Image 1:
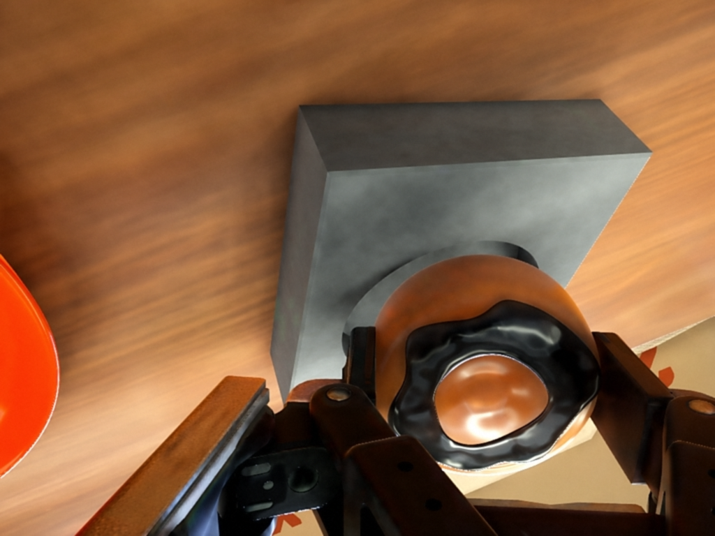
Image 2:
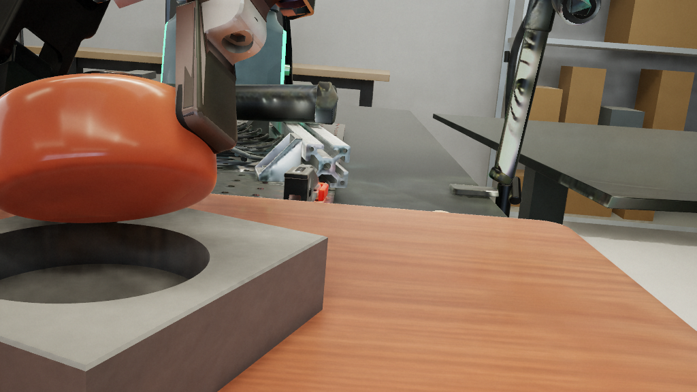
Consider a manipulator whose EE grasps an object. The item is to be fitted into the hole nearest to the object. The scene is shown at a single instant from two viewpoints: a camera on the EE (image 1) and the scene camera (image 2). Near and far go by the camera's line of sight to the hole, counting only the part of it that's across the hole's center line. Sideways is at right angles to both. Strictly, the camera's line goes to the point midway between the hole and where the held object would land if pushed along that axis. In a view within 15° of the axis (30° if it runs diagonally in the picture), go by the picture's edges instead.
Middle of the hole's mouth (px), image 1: (442, 315)
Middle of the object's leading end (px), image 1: (473, 343)
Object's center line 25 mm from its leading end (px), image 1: (486, 398)
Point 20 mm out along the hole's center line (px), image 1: (469, 369)
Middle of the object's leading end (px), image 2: (107, 197)
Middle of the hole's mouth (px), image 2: (87, 255)
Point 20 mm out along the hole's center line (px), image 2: (86, 183)
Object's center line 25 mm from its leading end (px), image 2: (102, 112)
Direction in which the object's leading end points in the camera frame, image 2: [0.15, 0.96, -0.25]
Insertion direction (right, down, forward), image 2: [-0.08, 0.97, 0.22]
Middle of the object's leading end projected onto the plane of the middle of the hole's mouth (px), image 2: (107, 251)
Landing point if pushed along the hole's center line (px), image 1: (452, 302)
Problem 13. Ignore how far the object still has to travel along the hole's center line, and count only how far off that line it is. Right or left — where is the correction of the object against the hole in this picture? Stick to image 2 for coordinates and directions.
Left
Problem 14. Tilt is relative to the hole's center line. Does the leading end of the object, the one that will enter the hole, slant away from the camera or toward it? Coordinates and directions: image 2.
toward
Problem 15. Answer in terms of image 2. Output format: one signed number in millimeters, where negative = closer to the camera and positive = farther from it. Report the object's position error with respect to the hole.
3.2
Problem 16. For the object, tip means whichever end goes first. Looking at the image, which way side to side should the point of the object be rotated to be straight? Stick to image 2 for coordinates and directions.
Left
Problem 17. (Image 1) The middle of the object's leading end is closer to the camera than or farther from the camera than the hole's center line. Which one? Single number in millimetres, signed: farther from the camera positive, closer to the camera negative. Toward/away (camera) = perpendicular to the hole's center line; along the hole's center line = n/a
-4.3
